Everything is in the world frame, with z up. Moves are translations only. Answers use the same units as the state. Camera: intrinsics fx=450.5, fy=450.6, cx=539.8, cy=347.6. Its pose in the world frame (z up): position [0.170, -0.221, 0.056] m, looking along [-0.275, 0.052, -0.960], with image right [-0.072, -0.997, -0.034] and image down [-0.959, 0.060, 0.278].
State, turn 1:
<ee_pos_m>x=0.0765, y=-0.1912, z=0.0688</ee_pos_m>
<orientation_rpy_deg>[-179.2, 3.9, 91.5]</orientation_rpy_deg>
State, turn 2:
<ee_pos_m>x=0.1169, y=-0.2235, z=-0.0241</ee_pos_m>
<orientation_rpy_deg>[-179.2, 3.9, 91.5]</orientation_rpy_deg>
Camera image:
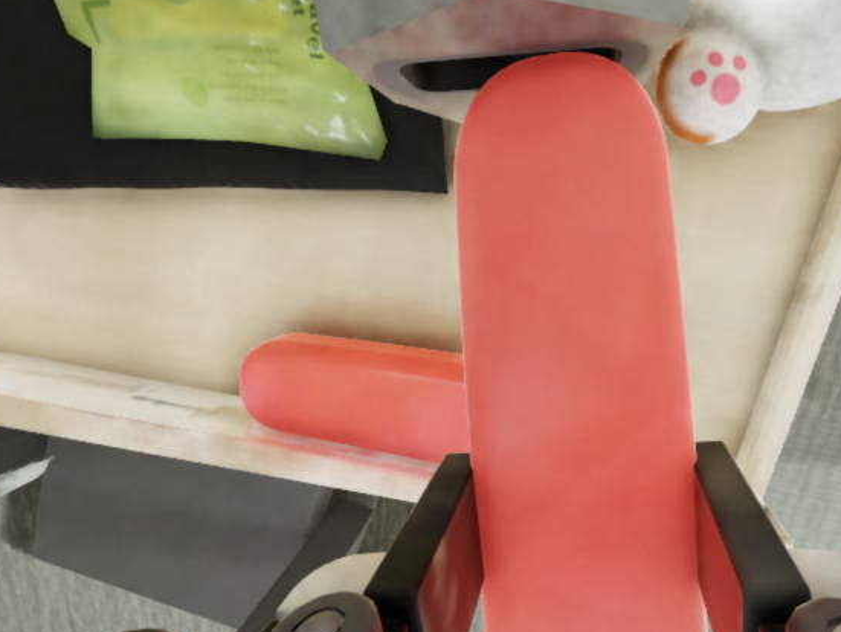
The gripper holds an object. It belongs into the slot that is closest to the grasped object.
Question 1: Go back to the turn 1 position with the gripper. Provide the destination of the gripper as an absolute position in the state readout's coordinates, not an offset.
x=0.0765, y=-0.1912, z=0.0688
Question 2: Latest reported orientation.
[-179.2, 3.9, 91.5]
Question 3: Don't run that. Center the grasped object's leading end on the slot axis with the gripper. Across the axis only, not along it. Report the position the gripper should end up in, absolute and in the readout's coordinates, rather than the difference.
x=0.1170, y=-0.2168, z=-0.0265
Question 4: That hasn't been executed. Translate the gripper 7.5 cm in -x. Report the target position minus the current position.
x=-0.0750, y=0.0000, z=0.0000
